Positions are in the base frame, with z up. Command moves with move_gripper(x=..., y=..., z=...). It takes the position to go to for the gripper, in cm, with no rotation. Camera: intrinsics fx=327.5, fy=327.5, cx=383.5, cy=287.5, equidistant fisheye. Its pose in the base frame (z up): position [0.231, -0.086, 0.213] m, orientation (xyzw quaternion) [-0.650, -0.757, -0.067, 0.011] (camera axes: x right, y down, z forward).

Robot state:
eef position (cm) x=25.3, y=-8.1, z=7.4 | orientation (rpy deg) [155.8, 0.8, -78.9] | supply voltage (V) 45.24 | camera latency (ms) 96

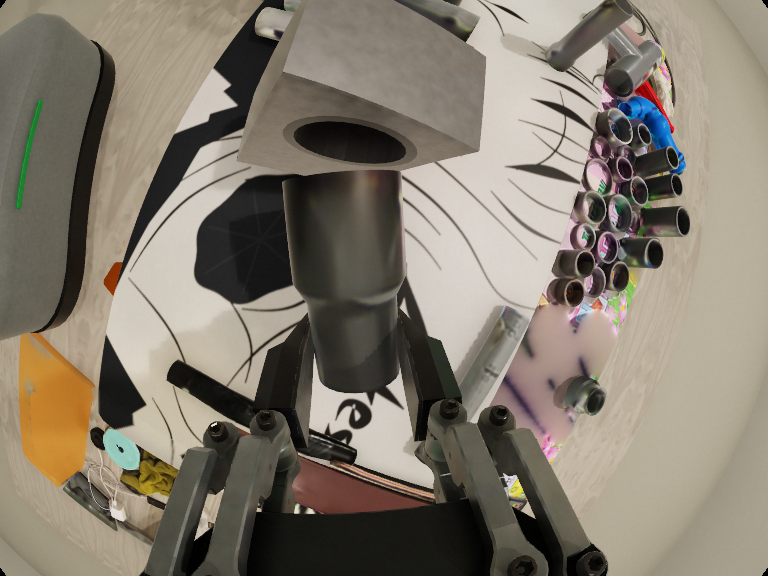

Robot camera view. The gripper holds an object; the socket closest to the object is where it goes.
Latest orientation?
[155.8, 0.8, -78.9]
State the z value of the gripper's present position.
7.4
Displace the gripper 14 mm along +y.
move_gripper(x=25.3, y=-6.7, z=7.4)
